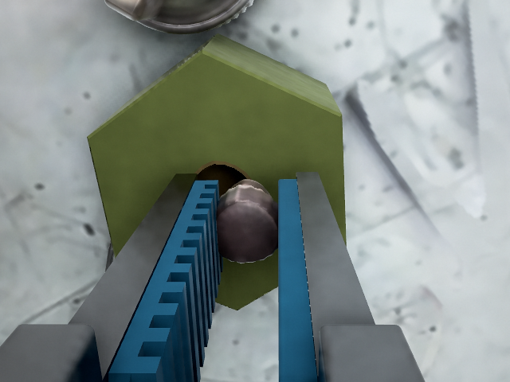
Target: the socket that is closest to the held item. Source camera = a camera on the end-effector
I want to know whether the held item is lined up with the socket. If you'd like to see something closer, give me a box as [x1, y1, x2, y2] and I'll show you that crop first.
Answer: [190, 60, 380, 250]
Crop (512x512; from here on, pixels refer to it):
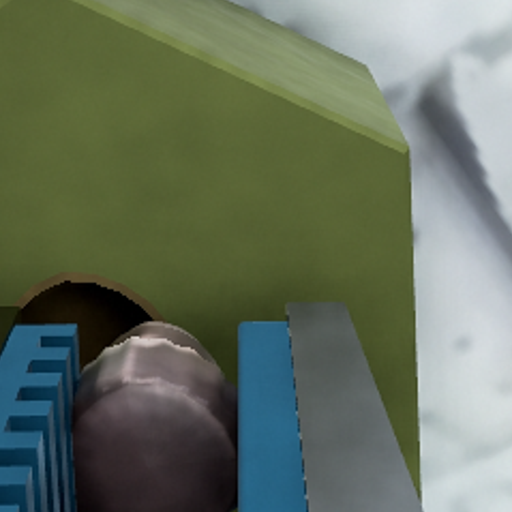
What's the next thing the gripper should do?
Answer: Shift the held item 5.3 mm left and 3.6 mm to the far side. Then push it straight in.
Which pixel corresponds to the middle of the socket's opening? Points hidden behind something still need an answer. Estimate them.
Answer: [85, 364]
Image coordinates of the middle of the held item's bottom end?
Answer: [159, 370]
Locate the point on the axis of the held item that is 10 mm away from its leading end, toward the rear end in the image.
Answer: [152, 435]
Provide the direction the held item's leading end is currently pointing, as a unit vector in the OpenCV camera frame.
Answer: [0.03, -0.39, 0.92]
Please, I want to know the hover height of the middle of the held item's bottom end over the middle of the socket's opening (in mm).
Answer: 7.2
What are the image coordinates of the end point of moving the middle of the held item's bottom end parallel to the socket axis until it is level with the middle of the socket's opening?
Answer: [163, 331]
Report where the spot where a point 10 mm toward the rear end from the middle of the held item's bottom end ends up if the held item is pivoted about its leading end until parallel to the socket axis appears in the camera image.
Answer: [153, 435]
